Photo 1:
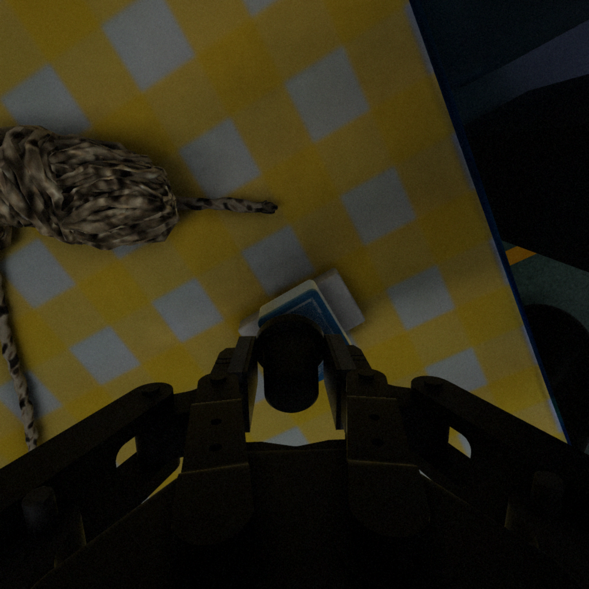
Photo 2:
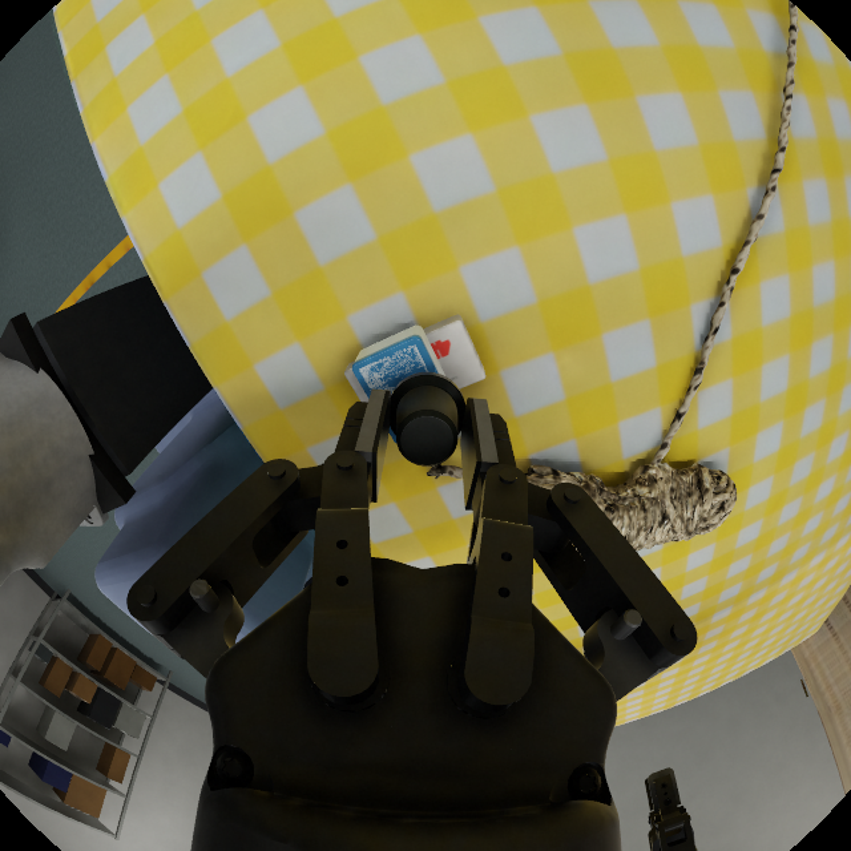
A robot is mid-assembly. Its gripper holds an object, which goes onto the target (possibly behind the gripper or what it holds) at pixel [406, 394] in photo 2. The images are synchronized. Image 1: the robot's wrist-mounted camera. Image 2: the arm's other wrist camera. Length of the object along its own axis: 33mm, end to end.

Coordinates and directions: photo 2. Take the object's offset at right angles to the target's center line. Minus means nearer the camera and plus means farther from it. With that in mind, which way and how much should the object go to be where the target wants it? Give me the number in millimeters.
-3.0 mm
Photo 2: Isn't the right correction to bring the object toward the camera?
Yes
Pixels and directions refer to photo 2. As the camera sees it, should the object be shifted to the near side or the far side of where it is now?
the near side
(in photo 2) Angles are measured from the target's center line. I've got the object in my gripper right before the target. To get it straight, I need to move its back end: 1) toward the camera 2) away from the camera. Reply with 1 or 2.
2
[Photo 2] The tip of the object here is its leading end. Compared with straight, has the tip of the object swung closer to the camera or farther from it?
farther
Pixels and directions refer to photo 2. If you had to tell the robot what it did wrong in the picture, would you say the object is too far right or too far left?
I'd say it's too far right.
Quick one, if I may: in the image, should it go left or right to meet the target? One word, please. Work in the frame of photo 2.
left
